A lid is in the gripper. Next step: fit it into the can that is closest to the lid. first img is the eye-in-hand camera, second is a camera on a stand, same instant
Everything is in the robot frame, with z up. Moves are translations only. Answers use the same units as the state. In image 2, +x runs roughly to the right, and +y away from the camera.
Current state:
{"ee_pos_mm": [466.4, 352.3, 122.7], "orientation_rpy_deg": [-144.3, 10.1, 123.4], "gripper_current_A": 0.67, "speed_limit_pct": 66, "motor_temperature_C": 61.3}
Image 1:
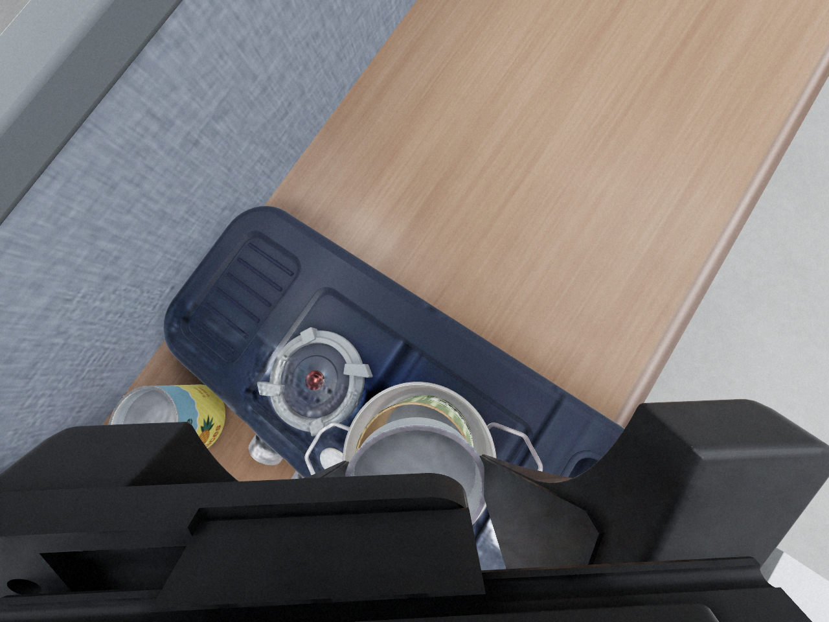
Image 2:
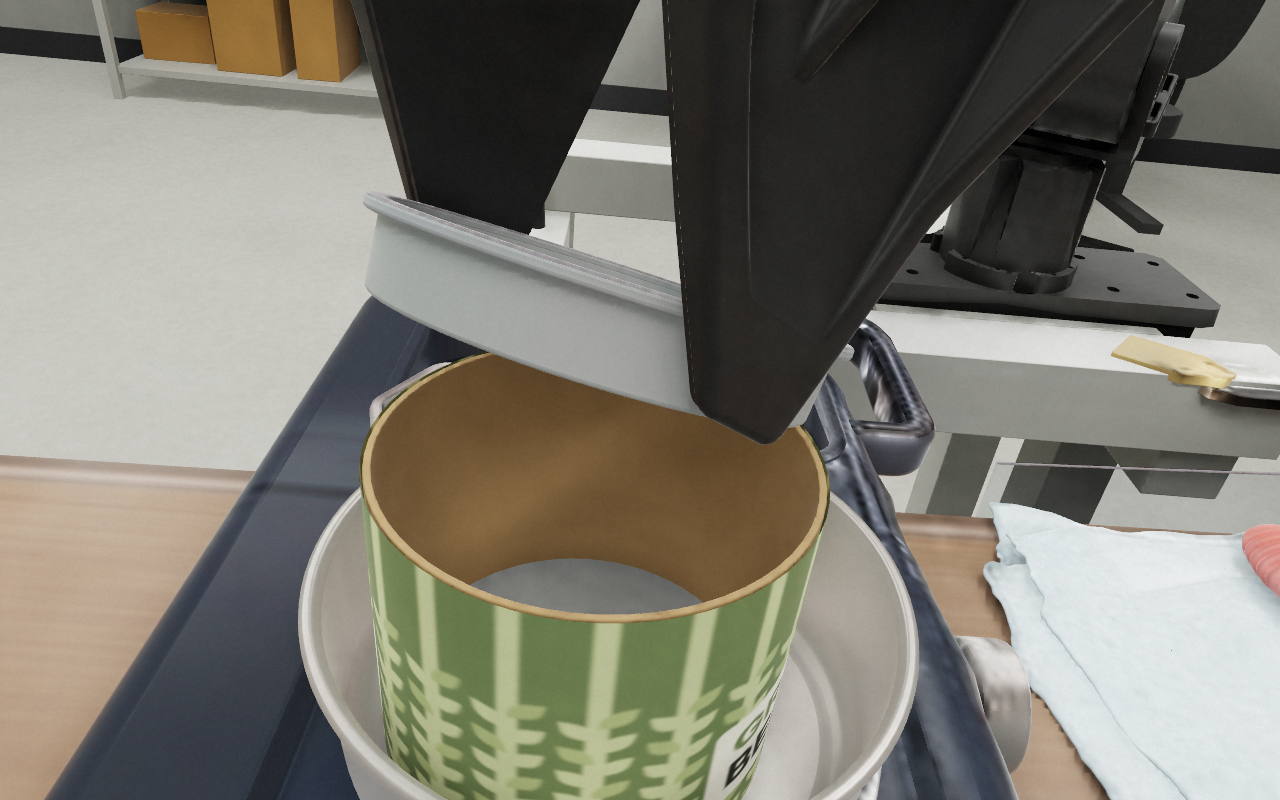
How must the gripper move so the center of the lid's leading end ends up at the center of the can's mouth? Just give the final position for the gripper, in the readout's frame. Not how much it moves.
[468.5, 349.2, 108.5]
